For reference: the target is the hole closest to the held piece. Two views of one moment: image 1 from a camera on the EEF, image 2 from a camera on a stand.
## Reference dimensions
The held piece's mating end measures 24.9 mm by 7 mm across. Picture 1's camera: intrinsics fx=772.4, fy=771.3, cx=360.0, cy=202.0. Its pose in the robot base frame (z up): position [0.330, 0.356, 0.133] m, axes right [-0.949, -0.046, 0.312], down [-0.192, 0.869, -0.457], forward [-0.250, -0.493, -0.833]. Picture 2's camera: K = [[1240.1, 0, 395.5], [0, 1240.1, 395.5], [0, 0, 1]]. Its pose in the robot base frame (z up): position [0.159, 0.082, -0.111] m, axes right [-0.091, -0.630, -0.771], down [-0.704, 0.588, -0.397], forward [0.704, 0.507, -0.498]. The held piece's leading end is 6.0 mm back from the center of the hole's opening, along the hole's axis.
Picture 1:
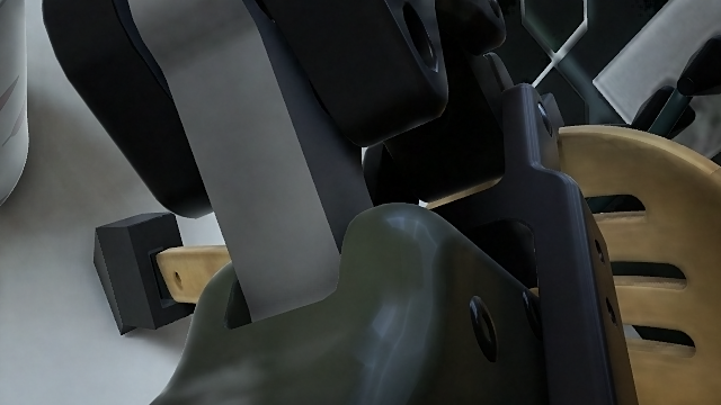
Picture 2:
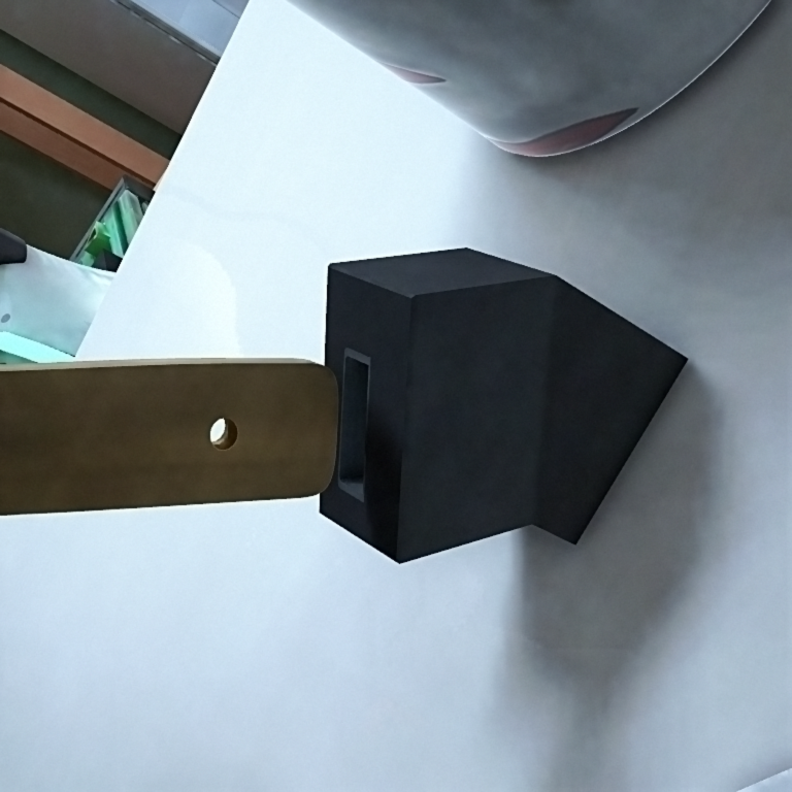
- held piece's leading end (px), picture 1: [169, 275]
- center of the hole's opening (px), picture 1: [162, 277]
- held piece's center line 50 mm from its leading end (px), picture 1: [206, 275]
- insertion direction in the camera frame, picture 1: [-0.68, 0.04, 0.73]
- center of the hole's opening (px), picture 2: [353, 424]
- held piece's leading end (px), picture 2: [329, 426]
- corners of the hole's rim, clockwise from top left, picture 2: [344, 354], [368, 365], [362, 494], [339, 480]
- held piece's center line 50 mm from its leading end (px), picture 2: [57, 437]
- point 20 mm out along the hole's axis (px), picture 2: [262, 443]
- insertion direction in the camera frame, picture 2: [0.79, -0.16, 0.59]
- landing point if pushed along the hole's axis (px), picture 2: [355, 421]
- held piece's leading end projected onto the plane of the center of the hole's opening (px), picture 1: [163, 275]
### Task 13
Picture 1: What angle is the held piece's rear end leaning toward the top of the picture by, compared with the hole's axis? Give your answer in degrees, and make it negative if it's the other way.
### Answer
1
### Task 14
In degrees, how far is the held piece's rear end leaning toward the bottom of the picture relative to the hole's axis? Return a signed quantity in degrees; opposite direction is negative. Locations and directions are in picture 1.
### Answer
-1
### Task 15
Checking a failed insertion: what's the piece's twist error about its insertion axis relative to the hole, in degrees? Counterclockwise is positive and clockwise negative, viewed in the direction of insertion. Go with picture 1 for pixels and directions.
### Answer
7°
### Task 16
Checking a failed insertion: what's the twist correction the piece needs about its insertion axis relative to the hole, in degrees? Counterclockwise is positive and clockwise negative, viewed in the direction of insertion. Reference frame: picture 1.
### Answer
-7°
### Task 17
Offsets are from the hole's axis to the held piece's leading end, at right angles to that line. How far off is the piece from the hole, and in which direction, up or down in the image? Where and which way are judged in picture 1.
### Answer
1.1 mm up
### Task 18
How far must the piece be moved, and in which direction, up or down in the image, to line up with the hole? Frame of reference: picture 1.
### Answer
1.1 mm down
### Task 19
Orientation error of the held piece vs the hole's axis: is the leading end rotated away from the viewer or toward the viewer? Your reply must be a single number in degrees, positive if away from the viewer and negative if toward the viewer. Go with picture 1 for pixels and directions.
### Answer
11
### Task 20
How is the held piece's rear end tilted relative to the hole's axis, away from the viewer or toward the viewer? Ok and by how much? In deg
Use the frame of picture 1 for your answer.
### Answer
toward, 11°
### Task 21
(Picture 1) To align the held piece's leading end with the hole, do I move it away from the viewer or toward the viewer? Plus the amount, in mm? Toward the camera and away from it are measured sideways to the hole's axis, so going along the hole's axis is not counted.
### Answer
toward, 0.3 mm
